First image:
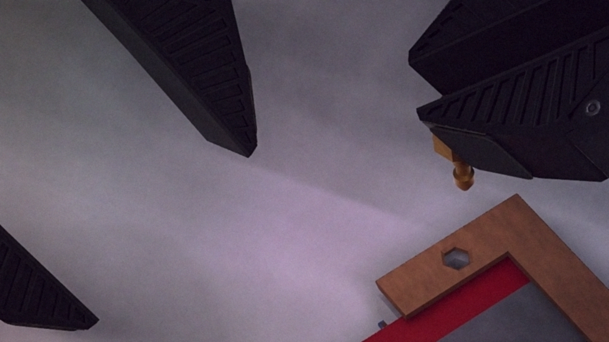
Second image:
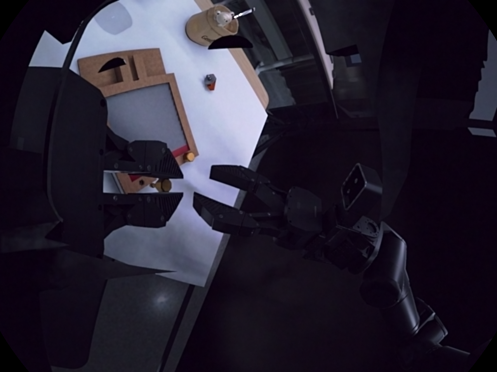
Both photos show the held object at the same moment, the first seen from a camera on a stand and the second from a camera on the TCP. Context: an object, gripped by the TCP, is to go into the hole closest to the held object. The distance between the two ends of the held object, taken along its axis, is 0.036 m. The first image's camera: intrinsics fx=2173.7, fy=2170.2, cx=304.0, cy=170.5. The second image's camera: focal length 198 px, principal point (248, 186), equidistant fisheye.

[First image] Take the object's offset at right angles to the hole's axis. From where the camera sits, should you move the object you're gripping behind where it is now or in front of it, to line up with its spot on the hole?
In front
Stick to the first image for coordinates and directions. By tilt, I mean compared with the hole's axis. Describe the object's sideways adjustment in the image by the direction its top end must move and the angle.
Right, 3°
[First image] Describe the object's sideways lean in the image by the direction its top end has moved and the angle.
Left, 3°
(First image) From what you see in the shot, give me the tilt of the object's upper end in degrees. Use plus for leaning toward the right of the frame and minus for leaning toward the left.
-3°
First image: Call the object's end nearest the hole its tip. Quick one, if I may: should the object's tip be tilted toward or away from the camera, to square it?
Toward
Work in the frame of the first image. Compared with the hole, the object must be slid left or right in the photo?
Left
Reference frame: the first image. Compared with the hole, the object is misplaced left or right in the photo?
Right
